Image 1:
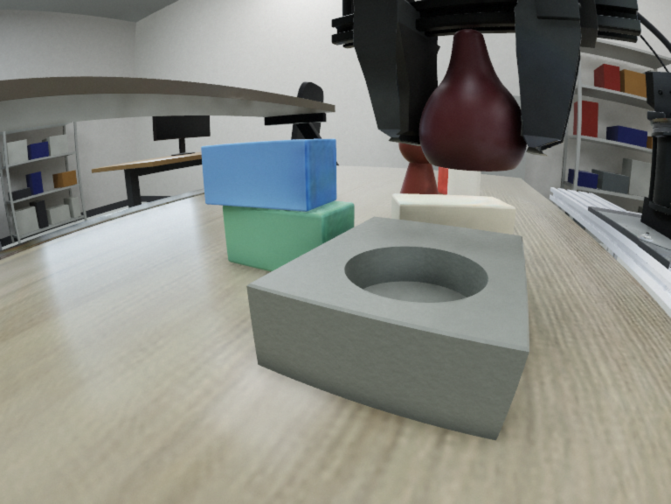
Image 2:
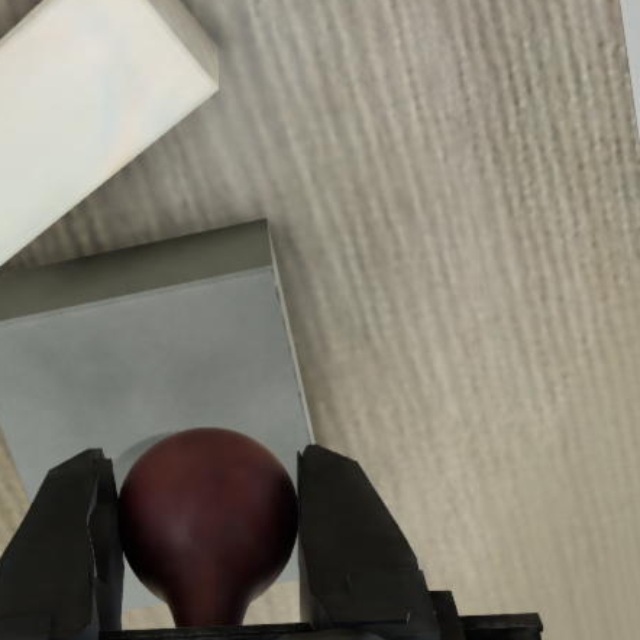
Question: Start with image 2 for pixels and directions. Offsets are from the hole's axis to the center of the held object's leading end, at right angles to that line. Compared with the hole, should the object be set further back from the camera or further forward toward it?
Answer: Further back

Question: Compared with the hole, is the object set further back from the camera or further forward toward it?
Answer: Further forward

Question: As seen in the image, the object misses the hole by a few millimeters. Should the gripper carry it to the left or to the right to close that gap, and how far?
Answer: To the left, 4.2 mm

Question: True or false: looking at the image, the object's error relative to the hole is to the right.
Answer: True

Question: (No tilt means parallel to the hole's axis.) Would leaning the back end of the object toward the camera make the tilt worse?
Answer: No

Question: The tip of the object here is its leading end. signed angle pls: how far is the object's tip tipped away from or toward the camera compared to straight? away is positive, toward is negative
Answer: -7°

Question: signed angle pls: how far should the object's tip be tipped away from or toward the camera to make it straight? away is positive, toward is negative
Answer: +7°
